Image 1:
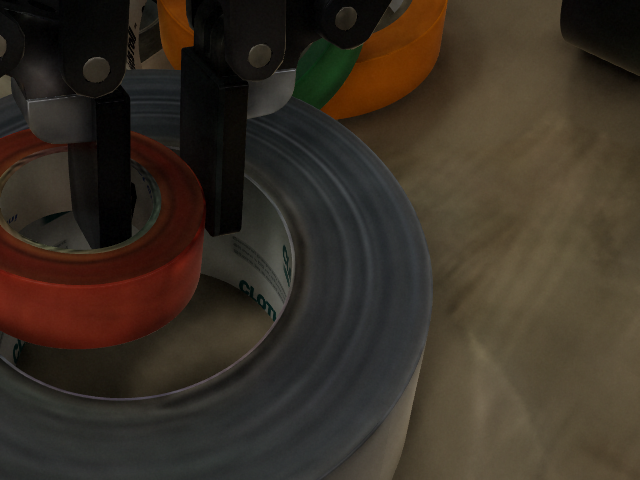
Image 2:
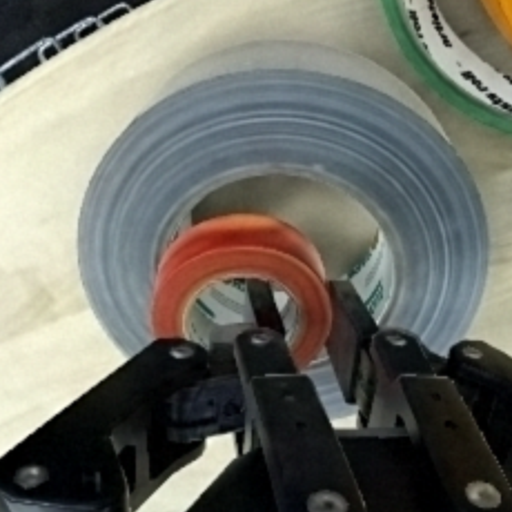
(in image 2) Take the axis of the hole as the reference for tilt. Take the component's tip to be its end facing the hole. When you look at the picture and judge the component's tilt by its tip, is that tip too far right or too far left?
The tip is too far left.
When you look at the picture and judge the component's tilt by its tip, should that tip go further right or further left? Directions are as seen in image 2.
The tip should go further right.
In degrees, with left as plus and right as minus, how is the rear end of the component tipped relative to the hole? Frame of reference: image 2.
-9°
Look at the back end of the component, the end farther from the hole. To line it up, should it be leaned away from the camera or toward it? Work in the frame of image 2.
Away
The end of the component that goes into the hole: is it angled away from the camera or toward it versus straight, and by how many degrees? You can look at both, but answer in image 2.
Away from the camera, 3°
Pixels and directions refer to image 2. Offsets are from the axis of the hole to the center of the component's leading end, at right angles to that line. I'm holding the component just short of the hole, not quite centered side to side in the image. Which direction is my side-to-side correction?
Rightward.
